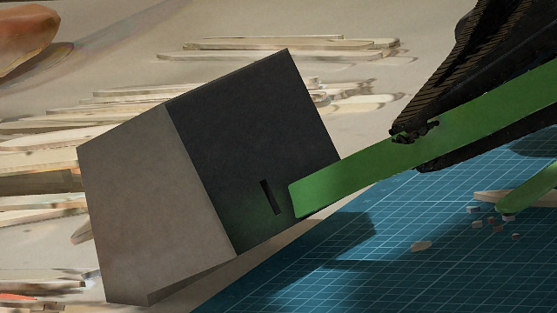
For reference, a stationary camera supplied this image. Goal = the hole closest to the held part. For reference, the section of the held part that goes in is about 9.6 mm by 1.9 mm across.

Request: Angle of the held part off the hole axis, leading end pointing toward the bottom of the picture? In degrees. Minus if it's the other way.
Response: 1.0
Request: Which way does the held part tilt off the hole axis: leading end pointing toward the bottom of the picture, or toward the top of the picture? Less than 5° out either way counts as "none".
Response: none
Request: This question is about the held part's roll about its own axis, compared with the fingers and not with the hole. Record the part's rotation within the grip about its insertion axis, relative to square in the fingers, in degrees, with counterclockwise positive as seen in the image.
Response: -24.0°
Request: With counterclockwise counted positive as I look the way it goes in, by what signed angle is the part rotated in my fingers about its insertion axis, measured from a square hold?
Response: -24.0°
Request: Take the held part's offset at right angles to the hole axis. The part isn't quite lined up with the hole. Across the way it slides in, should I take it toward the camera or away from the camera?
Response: toward
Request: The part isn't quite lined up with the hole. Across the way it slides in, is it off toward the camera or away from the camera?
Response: away
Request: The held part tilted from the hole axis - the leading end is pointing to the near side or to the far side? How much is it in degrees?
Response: 0.6° to the far side
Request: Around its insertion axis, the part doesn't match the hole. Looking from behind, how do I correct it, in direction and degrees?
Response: Counter-clockwise by 15.0°
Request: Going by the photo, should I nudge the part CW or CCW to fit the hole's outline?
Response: Nudge it 15.0° CCW.
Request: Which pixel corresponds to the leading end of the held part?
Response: (293, 202)
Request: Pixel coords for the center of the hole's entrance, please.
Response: (270, 197)
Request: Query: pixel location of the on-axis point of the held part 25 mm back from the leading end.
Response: (356, 173)
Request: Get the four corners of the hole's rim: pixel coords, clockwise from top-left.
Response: (259, 181), (265, 178), (282, 213), (275, 216)
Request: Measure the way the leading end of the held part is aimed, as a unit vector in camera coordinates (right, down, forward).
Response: [-0.65, 0.32, 0.68]
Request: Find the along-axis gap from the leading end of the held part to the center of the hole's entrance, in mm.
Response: 1.6
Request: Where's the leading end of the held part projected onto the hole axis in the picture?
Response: (274, 195)
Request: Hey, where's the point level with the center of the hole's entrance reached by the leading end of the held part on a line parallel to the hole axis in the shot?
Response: (289, 203)
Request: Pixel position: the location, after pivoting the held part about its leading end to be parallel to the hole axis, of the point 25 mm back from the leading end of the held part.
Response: (357, 174)
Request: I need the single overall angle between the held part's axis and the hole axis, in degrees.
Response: 1.2
